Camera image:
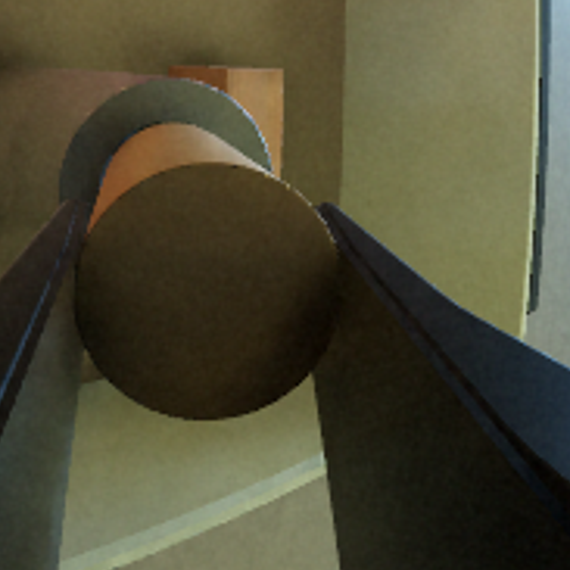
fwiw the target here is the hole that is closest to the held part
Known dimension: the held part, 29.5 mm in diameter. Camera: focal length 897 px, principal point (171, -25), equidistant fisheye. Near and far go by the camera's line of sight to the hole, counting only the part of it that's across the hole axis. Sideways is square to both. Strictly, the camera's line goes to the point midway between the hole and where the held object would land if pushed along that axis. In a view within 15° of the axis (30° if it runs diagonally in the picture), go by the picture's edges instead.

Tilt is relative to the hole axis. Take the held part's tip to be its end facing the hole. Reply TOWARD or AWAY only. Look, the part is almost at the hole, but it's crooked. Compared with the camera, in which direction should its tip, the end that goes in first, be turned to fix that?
TOWARD
